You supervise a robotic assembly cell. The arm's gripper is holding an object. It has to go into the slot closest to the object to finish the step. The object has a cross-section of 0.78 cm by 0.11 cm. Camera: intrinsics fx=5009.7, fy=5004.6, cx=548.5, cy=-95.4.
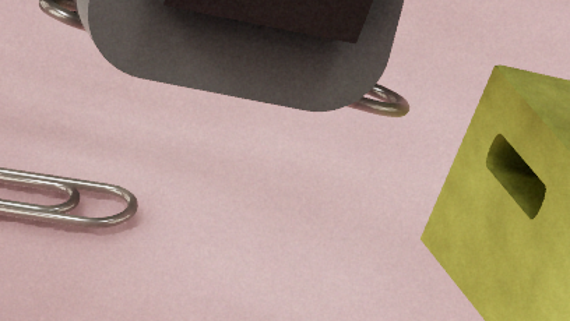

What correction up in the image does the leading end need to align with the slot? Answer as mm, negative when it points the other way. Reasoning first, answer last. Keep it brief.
Leading end at (408, 107), slot at (515, 176)
Gap along the axis ≈ 9.3 mm
Pushed straight in, it lands at (515, 130)
Its miss has a component of 44.5 px up in the image
Scale that way ≈ 13.56 px/mm
Offset = 44.5 / 13.56 = 3.3 mm
Answer: -3.3
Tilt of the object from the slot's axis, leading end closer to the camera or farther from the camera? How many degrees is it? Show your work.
If it were straight, the object would be seen about 61° from end-on
It's seen about 73° from end-on
Its rear end leans 73 - 61 = 12° farther from the camera, so its leading end points closer to the camera
Answer: 12 degrees closer
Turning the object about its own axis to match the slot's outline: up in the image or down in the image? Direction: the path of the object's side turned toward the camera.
Down
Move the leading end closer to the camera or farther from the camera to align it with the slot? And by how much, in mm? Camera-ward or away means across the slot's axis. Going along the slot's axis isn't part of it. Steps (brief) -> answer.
Leading end at (408, 107), slot at (515, 176)
Gap along the axis ≈ 9.3 mm
Pushed straight in, it lands at (515, 130)
Its miss has a component of 9.4 px farther from the camera
Scale that way ≈ 6.93 px/mm
Offset = 9.4 / 6.93 = 1.4 mm
Answer: 1.4 mm closer
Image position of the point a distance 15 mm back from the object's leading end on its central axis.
(216, 53)
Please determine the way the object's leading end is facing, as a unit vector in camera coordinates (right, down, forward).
[0.91, 0.27, 0.30]
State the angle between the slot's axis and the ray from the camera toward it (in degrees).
59
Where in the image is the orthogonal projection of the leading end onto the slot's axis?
(407, 153)
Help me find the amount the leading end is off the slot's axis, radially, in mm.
3.6
